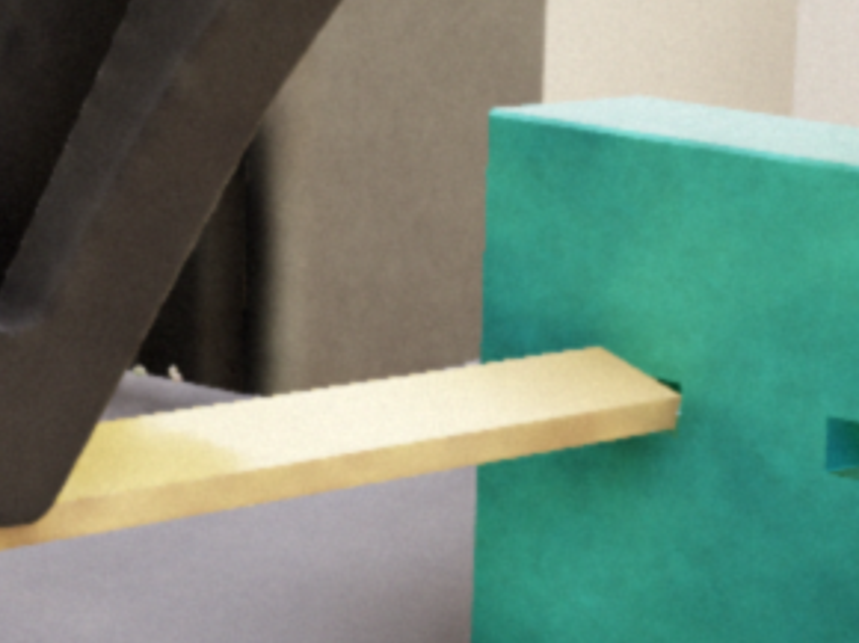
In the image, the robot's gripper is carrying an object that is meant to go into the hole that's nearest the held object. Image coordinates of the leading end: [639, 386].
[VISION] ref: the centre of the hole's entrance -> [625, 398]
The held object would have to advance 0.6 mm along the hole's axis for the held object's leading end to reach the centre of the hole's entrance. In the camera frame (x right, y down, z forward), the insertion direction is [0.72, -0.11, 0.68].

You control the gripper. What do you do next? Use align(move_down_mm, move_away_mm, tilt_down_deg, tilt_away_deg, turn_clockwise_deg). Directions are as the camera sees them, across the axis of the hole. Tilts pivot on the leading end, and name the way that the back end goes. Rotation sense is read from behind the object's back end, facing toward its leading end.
align(0.8, 2.4, 0, -1, -14)
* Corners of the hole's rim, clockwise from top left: [574, 360], [681, 383], [678, 438], [571, 413]
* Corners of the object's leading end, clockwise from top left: [600, 346], [687, 395], [679, 427], [592, 378]
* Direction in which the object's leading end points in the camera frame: [0.73, -0.11, 0.67]
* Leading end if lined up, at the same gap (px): [620, 399]
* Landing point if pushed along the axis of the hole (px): [644, 385]
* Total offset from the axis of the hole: 2.5 mm
